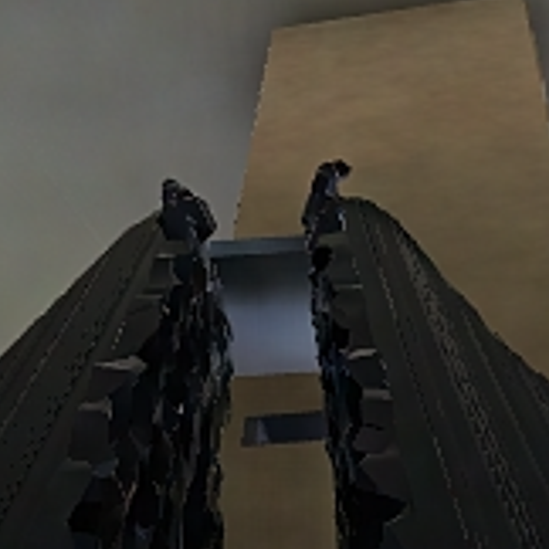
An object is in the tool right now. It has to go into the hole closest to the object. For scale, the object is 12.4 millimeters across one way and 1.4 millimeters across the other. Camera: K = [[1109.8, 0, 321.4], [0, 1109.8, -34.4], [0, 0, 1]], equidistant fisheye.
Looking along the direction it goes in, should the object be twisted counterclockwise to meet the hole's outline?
No.
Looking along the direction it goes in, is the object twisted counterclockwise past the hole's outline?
Yes.
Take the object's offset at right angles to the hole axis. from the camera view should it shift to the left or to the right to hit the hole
to the right
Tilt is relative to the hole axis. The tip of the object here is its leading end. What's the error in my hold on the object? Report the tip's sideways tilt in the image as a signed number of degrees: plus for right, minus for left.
-3°
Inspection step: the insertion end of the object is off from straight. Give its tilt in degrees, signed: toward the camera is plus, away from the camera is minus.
-27°
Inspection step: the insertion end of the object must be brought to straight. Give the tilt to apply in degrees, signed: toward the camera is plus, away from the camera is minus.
27°
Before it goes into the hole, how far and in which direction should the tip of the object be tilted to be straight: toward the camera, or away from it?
27° toward the camera
